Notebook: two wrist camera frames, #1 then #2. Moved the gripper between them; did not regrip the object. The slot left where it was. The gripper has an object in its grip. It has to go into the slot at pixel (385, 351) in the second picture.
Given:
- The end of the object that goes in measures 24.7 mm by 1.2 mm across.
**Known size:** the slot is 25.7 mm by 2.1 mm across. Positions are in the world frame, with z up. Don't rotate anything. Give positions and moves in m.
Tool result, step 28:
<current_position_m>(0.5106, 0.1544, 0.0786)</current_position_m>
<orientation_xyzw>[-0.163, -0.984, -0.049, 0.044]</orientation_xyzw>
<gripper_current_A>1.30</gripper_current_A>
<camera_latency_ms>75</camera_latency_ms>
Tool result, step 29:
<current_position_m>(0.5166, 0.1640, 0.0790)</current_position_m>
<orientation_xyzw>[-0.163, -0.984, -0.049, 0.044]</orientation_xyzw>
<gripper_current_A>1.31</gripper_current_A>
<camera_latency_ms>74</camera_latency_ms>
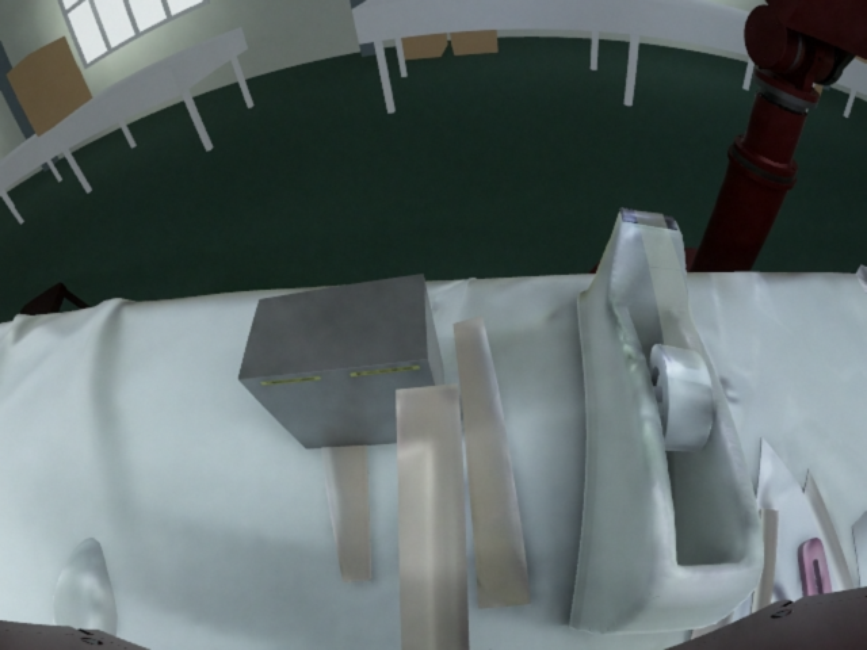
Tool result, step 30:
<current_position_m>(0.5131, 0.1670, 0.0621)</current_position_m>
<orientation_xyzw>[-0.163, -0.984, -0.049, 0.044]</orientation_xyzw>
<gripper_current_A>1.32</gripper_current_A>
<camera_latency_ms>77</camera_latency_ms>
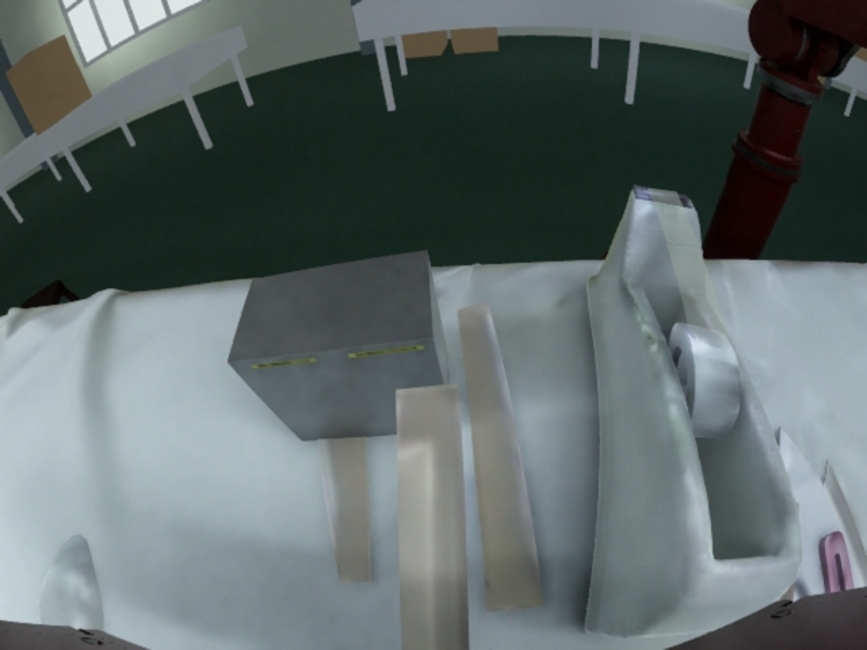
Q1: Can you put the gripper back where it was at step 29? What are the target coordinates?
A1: (0.5166, 0.1640, 0.0790)
